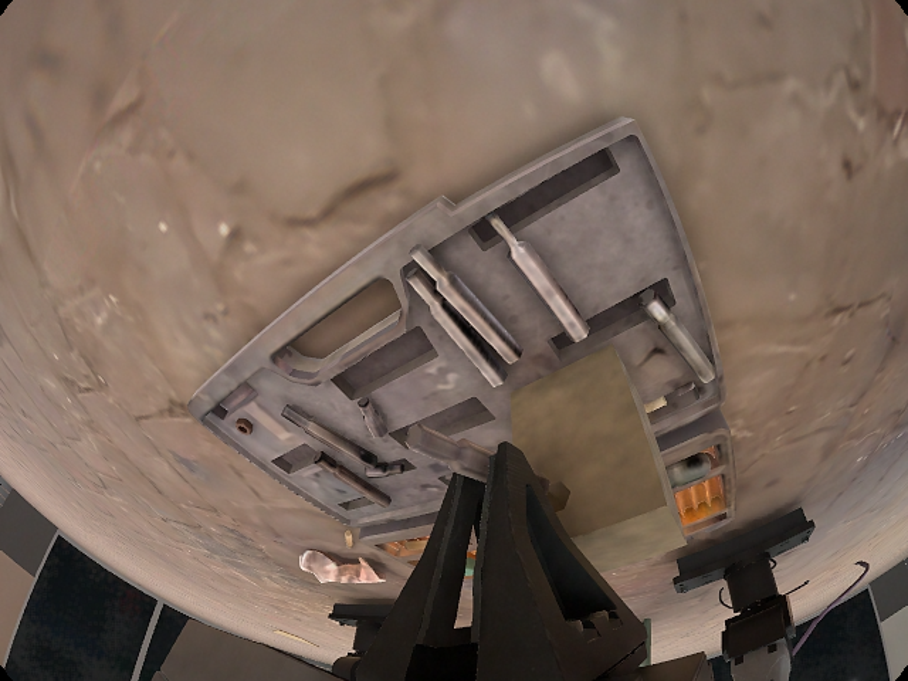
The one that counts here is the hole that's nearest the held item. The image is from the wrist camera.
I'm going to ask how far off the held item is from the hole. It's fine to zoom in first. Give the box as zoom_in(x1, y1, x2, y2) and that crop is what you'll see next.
zoom_in(470, 400, 620, 550)
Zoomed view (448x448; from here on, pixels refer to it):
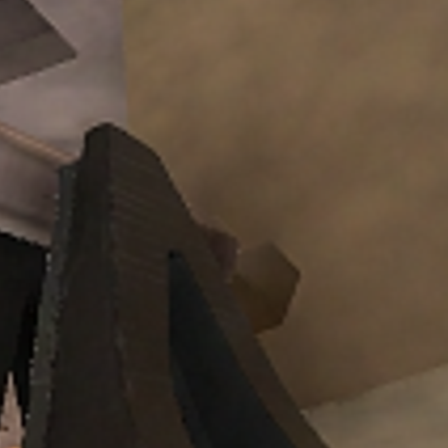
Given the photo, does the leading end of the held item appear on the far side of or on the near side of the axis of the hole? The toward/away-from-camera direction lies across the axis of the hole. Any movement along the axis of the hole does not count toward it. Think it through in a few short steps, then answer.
Leading end at (208, 256), hole at (251, 291)
Gap along the axis ≈ 3.5 mm
Pushed straight in, it lands at (219, 266)
Its miss has a component of 40.0 px to the far side
Scale that way ≈ 5.51 px/mm
Offset = 40.0 / 5.51 = 7.3 mm
Answer: Far side
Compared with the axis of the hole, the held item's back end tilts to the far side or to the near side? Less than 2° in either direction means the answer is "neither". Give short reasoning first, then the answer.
Leading end at (208, 256)
30 mm back along its center line: (92, 212)
If it were straight, that would be at (98, 153)
The difference has a component of 30.9 px to the near side
At about 5.68 px/mm, that's 30.9 / 5.68 = 5.4 mm
Its back end leans asin(5.4 / 30) = 10° that way, so its leading end points to the far side
Answer: Near side
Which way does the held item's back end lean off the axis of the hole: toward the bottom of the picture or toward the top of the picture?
Down
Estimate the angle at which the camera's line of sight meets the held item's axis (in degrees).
30°
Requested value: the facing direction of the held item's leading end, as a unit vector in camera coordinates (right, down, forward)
[0.64, 0.46, 0.62]
